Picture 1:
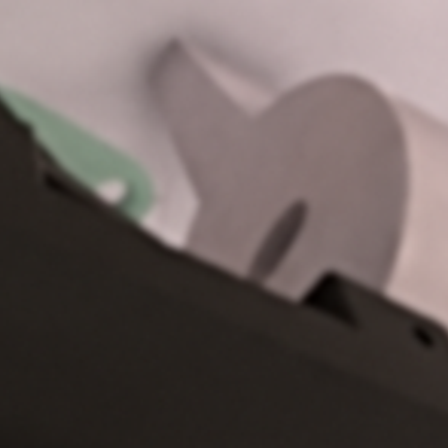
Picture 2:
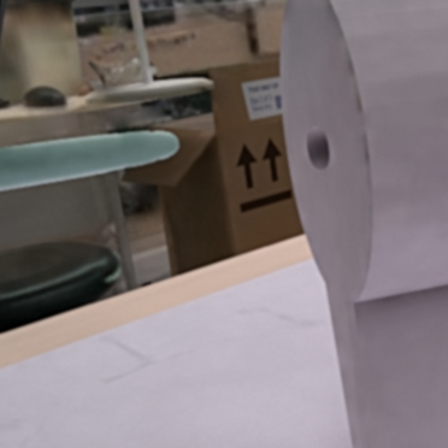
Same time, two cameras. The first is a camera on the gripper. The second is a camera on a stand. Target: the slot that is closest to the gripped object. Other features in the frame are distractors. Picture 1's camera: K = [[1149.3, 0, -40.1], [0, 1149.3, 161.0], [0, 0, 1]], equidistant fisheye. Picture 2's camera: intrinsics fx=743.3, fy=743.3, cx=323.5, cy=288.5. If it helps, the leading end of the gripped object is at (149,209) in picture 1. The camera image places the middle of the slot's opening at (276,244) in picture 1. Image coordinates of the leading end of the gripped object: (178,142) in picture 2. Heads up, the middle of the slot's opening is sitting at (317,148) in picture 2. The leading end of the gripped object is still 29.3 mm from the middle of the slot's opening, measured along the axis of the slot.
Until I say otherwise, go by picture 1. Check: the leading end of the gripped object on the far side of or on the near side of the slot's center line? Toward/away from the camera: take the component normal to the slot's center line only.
near side
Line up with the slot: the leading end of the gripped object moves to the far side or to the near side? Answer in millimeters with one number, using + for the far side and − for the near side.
4.6
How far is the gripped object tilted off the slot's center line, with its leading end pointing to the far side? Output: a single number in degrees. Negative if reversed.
0
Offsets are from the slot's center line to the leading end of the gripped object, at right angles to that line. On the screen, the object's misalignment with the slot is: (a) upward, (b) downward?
(b) downward
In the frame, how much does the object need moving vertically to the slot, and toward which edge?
3.0 mm, toward the top edge
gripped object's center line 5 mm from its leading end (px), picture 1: (125,199)
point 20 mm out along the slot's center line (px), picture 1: (189,207)
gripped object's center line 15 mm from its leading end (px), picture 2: (104,153)
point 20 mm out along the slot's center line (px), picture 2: (226,161)
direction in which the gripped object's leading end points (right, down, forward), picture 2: [0.96, -0.19, 0.20]
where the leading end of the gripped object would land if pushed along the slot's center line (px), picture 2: (315,123)
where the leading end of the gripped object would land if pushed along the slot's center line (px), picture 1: (282,265)
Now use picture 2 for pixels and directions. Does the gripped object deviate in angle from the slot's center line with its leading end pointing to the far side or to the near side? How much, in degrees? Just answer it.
1° to the near side
